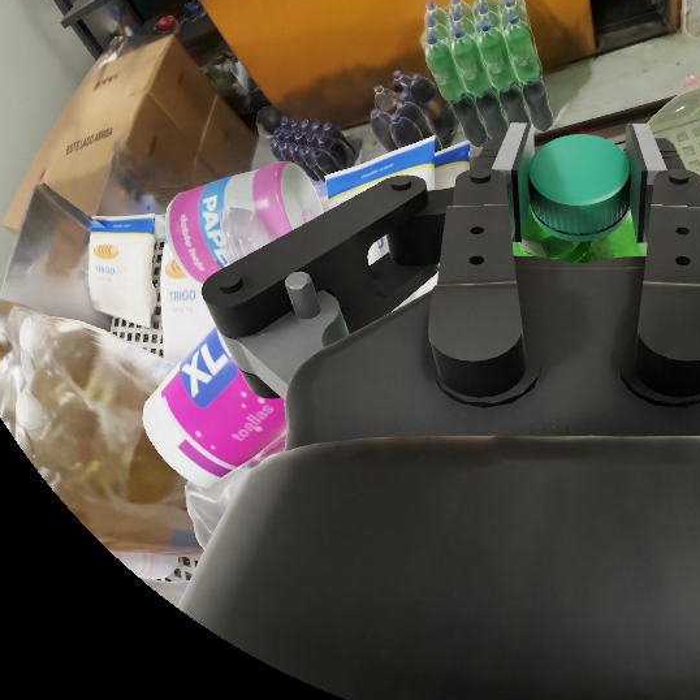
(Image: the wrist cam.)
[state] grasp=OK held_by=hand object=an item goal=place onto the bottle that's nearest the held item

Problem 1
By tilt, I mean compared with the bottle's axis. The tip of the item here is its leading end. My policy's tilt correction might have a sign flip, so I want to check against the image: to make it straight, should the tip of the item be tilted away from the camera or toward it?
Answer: The tip should be tilted away from the camera.

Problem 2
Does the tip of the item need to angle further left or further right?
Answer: Further right

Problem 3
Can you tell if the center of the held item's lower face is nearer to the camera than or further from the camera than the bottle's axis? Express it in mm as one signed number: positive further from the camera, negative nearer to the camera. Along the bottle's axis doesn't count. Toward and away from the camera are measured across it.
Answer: -5.5

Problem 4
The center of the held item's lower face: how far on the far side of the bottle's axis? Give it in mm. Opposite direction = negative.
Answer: -5.5

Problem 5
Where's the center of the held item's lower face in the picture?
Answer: (580,201)

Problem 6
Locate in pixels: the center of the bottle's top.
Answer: (541,208)

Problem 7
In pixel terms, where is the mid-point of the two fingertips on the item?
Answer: (579,159)

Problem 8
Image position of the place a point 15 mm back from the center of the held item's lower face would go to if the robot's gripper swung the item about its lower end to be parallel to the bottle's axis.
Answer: (574,178)

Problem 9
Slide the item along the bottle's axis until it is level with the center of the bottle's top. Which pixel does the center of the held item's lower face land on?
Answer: (582,210)

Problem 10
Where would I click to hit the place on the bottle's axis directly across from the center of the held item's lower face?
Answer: (538,200)

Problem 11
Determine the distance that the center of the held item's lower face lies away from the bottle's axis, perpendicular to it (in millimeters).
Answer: 13.8 mm
